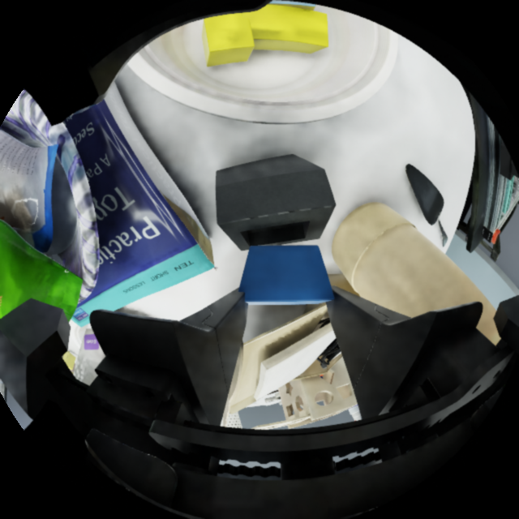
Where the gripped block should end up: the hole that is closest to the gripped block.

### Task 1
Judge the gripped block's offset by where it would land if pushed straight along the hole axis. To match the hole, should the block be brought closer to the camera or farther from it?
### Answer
Farther
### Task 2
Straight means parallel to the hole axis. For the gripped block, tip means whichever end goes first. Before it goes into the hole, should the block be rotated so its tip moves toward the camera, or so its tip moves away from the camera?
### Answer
It should be rotated so its tip moves toward the camera.
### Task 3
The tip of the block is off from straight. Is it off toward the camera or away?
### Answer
away
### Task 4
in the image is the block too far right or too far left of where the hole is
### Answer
too far right
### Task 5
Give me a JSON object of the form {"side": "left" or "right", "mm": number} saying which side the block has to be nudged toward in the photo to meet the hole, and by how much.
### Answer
{"side": "left", "mm": 2.1}
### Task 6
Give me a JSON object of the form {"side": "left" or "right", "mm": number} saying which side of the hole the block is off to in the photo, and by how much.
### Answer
{"side": "right", "mm": 2.1}
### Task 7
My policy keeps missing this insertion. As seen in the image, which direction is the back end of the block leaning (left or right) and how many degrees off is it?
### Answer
Left, 7 degrees
